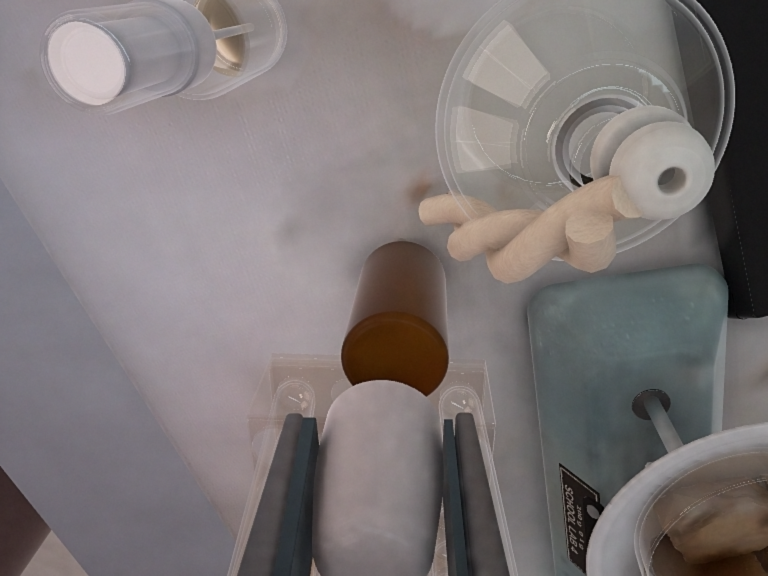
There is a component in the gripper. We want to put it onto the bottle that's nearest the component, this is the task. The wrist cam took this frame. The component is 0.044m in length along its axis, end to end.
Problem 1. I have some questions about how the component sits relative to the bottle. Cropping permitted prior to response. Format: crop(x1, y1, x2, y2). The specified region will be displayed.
crop(180, 126, 630, 576)
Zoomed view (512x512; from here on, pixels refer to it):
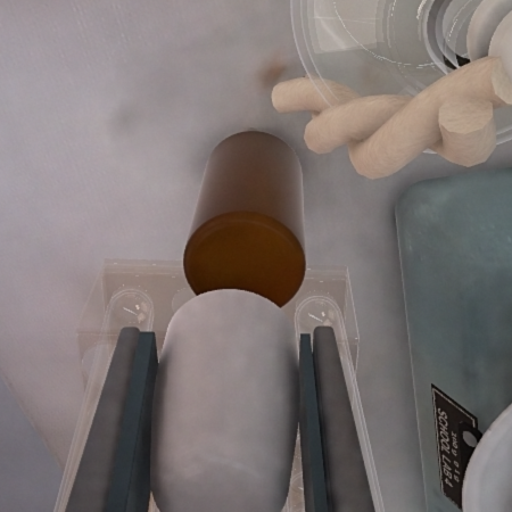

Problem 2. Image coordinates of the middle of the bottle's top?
(244, 271)

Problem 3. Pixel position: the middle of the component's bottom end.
(231, 343)

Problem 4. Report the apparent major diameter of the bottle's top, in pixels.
116 px

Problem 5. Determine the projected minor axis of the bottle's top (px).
99 px

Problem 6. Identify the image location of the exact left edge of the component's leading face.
(165, 337)

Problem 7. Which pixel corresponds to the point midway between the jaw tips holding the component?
(227, 367)

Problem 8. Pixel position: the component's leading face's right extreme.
(296, 349)

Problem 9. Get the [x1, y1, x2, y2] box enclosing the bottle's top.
[187, 219, 302, 319]

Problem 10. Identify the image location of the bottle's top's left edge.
(185, 266)

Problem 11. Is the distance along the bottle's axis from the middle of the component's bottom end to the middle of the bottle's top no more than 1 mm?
No

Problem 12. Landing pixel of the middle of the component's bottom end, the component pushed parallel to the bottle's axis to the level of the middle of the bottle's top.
(236, 280)

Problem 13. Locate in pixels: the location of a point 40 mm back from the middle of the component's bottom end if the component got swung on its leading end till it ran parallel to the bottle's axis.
(218, 490)

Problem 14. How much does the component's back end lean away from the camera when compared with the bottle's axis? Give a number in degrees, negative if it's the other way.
-1

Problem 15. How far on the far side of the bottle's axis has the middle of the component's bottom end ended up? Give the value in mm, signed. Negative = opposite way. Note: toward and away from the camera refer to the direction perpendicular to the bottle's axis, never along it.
3.0

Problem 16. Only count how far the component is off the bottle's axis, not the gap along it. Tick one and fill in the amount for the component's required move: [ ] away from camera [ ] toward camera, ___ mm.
Toward camera, 3.0 mm
